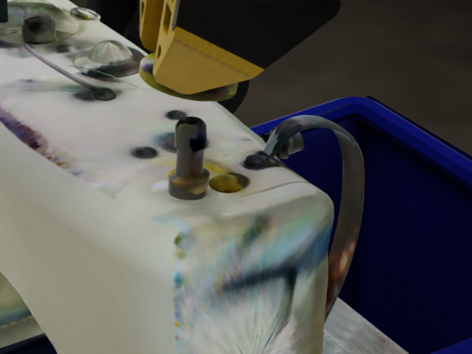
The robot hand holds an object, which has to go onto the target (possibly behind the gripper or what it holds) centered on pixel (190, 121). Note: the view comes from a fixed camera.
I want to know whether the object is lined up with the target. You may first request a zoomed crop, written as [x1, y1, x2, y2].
[140, 40, 290, 190]
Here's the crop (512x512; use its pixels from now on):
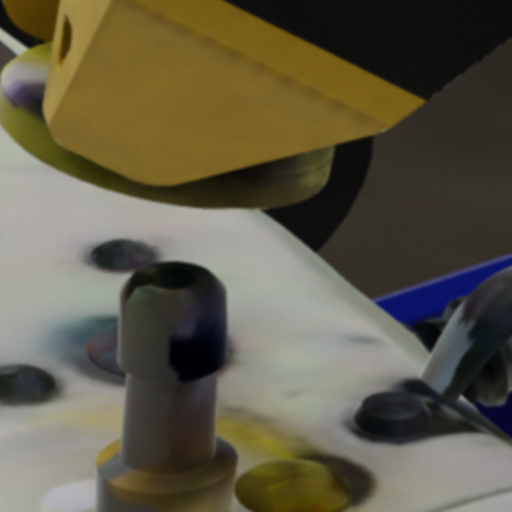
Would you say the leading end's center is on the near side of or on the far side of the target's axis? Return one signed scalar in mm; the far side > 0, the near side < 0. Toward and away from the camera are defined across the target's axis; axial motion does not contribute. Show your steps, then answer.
Leading end at [161, 144], target at [171, 278]
Gap along the axis ≈ 15.3 mm
Pushed straight on, it lands at [161, 270]
Its miss has a component of 8.1 px to the far side
Scale that way ≈ 3.98 px/mm
Offset = 8.1 / 3.98 = 2.0 mm
So: 2.0
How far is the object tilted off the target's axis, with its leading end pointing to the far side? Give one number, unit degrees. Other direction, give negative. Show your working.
If it were straight, the object would be seen about 65° from end-on
It's seen about 68° from end-on
Its top leans 68 - 65 = 3° to the far side, so its leading end points to the near side
So: -3
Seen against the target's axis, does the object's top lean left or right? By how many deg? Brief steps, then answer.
Leading end at [161, 144]
10 mm back along its center line: [178, 59]
If it were straight, that would be at [162, 59]
The difference has a component of 16.0 px right
At about 9.24 px/mm, that's 16.0 / 9.24 = 1.7 mm
Its top leans asin(1.7 / 10) = 10° that way, so its leading end points left
So: 10 degrees right
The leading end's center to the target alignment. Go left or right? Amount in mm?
1.1 mm right
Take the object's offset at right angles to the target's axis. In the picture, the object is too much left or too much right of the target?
Too much left
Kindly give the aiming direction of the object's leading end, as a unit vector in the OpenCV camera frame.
[-0.19, 0.88, 0.43]
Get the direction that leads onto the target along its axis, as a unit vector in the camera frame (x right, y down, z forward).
[-0.02, 0.88, 0.47]
